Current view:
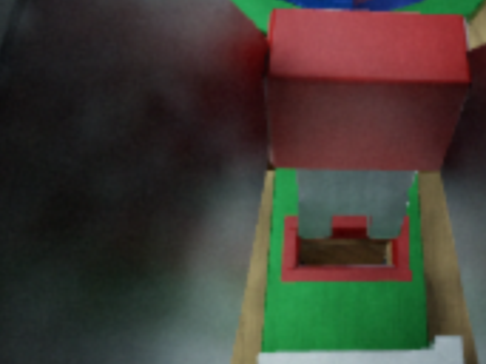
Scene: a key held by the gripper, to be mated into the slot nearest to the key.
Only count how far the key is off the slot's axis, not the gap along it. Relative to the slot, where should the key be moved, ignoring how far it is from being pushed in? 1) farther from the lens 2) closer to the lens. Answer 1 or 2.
1
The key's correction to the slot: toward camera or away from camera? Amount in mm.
Away from camera, 2 mm.
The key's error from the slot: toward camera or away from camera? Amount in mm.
Toward camera, 2 mm.
